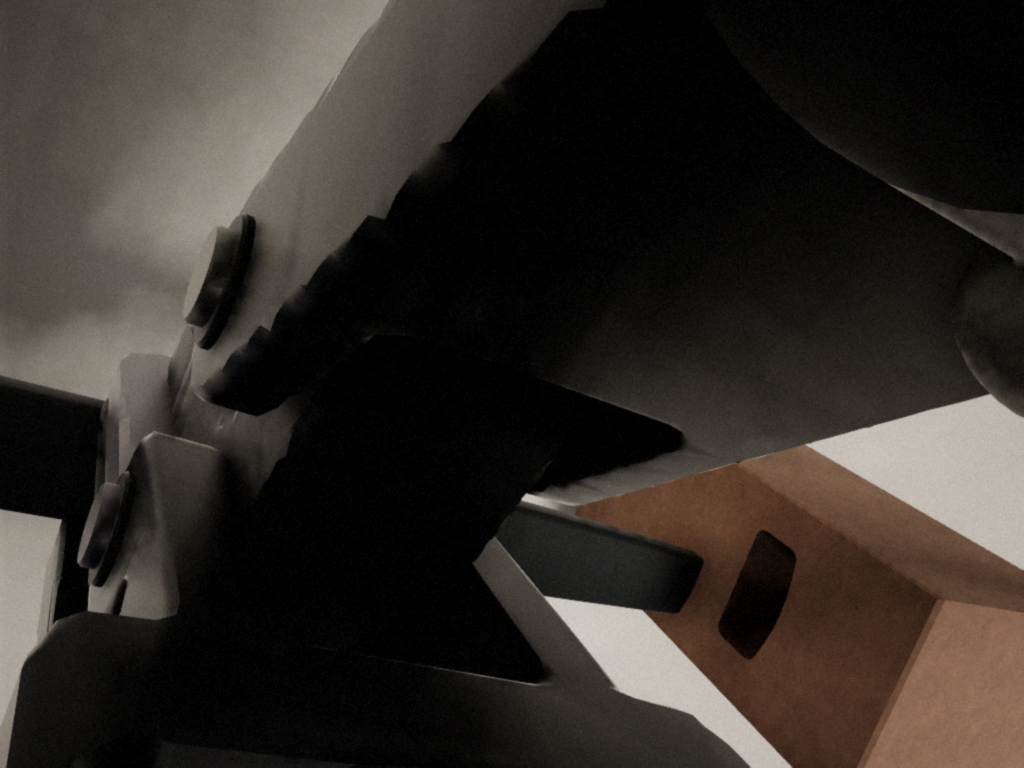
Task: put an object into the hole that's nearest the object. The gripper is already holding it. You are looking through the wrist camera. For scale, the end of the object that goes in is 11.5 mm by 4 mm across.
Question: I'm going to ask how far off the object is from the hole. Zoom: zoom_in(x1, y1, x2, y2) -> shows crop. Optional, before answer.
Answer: zoom_in(420, 298, 890, 768)
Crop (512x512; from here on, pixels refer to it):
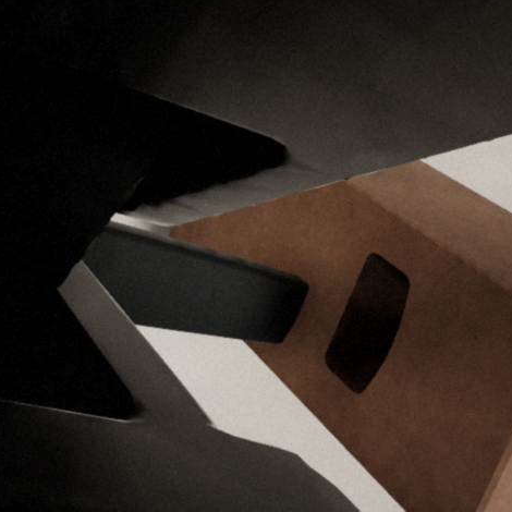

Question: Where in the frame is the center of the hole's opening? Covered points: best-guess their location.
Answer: (368, 324)

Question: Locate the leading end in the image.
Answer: (294, 311)

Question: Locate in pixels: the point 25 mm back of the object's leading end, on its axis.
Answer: (149, 281)

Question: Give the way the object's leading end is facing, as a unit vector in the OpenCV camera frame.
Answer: [0.82, 0.26, 0.52]

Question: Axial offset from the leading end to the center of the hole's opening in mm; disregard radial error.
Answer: 4.3 mm

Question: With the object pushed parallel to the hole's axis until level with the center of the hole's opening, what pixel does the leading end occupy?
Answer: (319, 315)

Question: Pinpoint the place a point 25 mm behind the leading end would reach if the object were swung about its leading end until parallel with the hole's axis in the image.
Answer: (139, 289)

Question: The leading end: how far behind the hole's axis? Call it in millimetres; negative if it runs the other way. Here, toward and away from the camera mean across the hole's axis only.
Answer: 9.6

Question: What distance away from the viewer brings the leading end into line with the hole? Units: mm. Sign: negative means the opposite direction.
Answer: -9.6

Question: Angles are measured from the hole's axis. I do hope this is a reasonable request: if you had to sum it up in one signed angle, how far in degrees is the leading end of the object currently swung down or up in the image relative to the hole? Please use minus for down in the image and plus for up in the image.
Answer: -3°

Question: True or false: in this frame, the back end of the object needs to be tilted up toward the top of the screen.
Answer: False

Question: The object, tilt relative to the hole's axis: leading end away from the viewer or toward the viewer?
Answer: away

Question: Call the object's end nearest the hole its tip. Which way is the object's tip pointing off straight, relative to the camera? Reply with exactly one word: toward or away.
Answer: away

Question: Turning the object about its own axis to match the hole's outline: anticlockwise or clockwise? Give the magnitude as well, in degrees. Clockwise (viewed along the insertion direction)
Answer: anticlockwise, 1°
